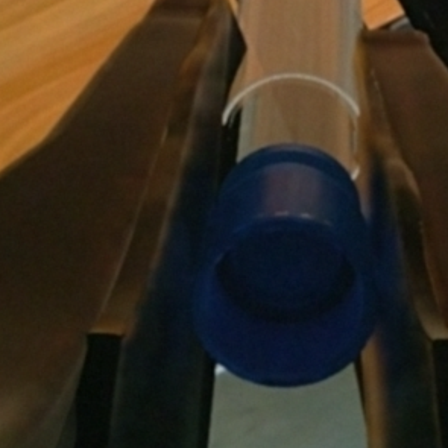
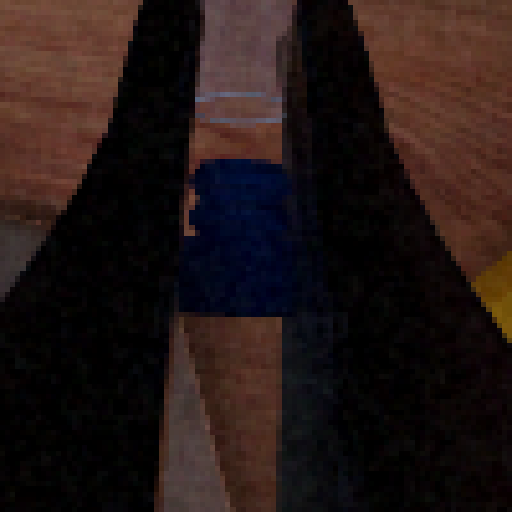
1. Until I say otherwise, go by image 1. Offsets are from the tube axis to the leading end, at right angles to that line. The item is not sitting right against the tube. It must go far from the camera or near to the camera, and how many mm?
Near to the camera, by 2 mm.

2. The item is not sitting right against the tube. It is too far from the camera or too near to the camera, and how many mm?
Too far from the camera, by 2 mm.

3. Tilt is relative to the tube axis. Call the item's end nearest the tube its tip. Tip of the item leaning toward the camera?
No

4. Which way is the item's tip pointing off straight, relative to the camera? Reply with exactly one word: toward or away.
away
